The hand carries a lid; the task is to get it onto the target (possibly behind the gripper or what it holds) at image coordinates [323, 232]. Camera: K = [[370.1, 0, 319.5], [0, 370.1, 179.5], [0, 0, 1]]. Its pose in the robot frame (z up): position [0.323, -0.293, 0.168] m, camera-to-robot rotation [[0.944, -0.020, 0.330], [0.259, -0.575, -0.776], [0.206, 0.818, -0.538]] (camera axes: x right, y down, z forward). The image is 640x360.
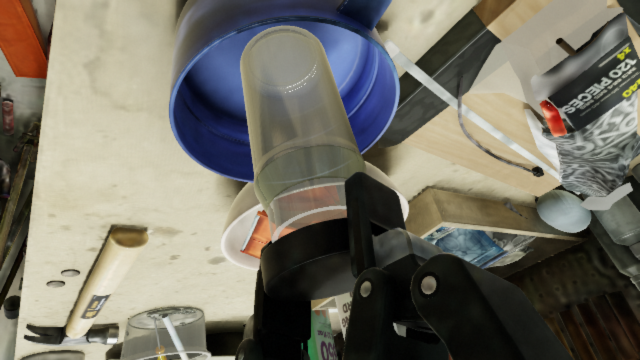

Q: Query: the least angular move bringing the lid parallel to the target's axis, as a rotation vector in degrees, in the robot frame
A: [-1, -1, 0]

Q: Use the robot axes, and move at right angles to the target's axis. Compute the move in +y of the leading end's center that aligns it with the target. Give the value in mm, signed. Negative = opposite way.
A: -1.7

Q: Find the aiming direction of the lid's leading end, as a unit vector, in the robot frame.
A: [-0.01, 0.01, -1.00]

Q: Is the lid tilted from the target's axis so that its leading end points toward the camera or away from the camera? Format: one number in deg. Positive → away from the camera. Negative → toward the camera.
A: -1

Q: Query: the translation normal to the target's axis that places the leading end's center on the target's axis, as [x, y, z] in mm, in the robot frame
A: [0.7, -1.7, 0.0]
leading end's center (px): (327, 249)
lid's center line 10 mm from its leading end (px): (333, 275)
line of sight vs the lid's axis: 69°
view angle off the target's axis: 65°
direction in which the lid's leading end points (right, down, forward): [-0.21, -0.82, 0.52]
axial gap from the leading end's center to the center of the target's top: 7.9 mm
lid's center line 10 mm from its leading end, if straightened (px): (333, 274)
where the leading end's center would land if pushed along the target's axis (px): (322, 230)
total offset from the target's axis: 1.8 mm
